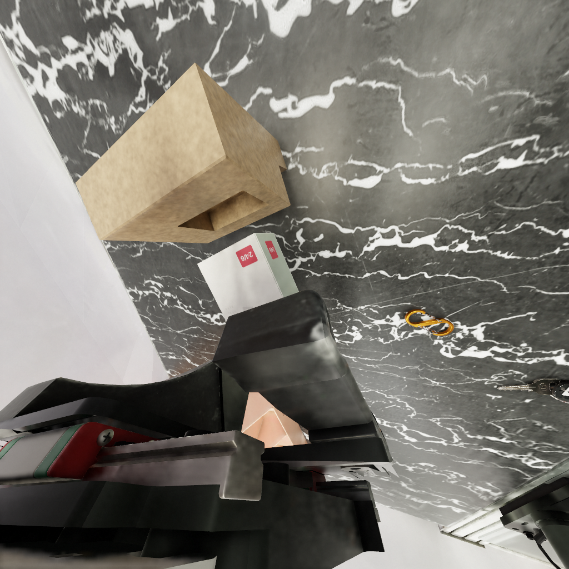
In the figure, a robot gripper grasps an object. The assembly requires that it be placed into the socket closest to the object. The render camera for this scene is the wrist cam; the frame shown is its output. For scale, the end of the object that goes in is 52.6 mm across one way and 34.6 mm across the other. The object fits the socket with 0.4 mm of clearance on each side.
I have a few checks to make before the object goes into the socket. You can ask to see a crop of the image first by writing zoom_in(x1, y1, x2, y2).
zoom_in(140, 160, 320, 340)
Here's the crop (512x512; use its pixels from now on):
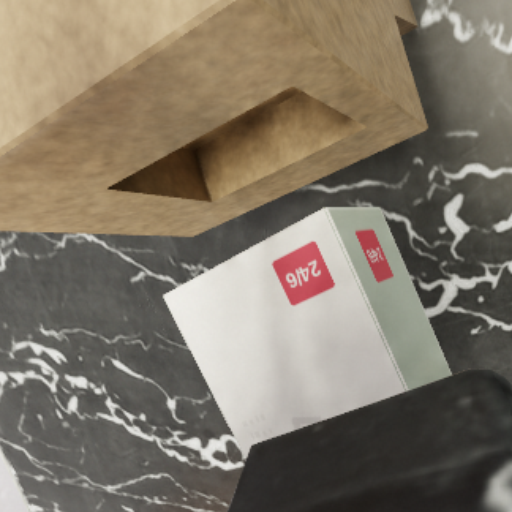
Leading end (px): (275, 248)
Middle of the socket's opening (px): (243, 156)
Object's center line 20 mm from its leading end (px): (307, 316)
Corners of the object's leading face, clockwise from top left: (160, 295), (325, 205), (380, 206), (241, 278)
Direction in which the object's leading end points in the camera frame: [-0.40, -0.90, -0.14]
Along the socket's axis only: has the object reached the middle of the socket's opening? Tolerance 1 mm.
No
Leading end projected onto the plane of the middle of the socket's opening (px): (249, 170)
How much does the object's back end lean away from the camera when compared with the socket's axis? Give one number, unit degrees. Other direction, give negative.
1
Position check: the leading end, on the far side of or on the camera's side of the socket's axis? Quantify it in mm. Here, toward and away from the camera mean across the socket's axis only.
10.8 mm to the far side
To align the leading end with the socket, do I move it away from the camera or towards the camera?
Towards
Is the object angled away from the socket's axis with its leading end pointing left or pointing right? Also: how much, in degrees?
7 degrees left
